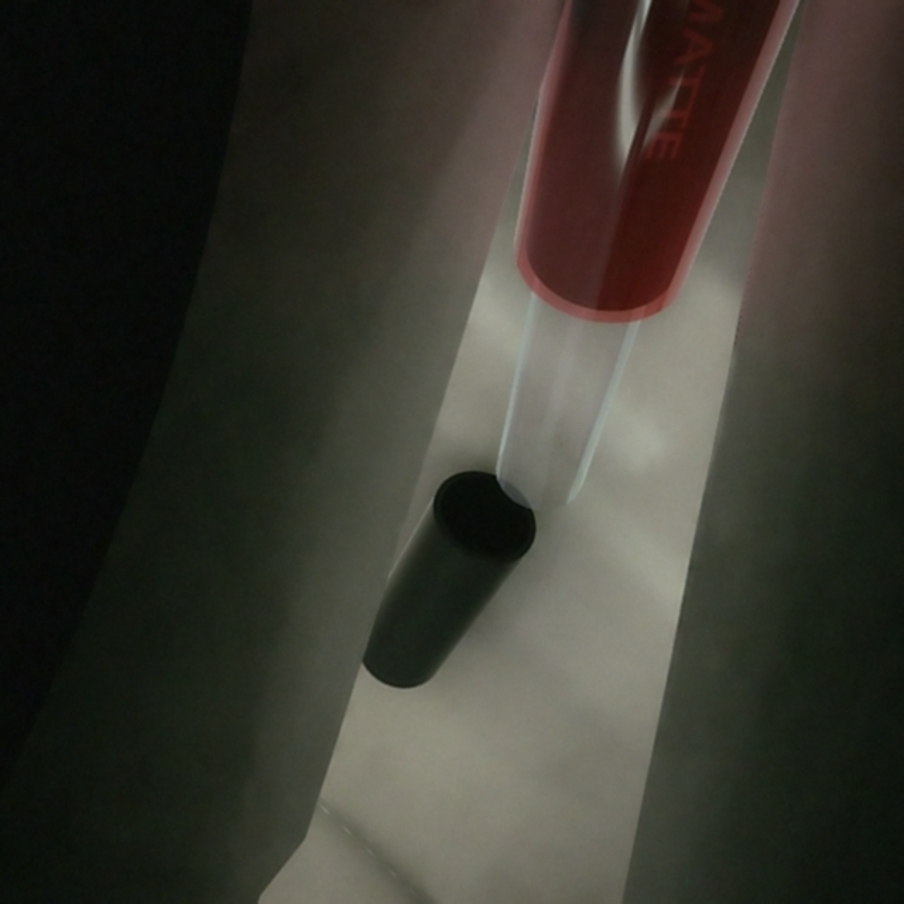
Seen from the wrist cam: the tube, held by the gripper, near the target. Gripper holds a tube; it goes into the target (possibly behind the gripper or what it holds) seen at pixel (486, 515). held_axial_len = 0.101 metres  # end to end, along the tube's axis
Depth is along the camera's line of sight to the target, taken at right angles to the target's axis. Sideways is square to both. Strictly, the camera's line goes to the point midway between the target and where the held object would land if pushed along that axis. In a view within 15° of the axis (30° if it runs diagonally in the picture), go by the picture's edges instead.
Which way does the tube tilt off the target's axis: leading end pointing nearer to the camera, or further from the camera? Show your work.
If it were straight, the tube would be seen about 43° from end-on
It's seen about 32° from end-on
Its back end leans 43 - 32 = 11° nearer to the camera, so its leading end points further from the camera
Answer: Further

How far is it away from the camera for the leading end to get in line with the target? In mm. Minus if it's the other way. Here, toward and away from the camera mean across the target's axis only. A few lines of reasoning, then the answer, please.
Leading end at (539, 472), target at (486, 515)
Gap along the axis ≈ 8.9 mm
Pushed straight in, it lands at (511, 512)
Its miss has a component of 16.0 px further from the camera
Scale that way ≈ 6.31 px/mm
Offset = 16.0 / 6.31 = 2.5 mm
Answer: -2.5

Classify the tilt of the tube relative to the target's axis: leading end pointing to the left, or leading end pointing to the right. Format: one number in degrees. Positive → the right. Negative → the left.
10

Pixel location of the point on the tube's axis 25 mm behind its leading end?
(578, 335)

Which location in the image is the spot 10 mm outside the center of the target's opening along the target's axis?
(516, 468)
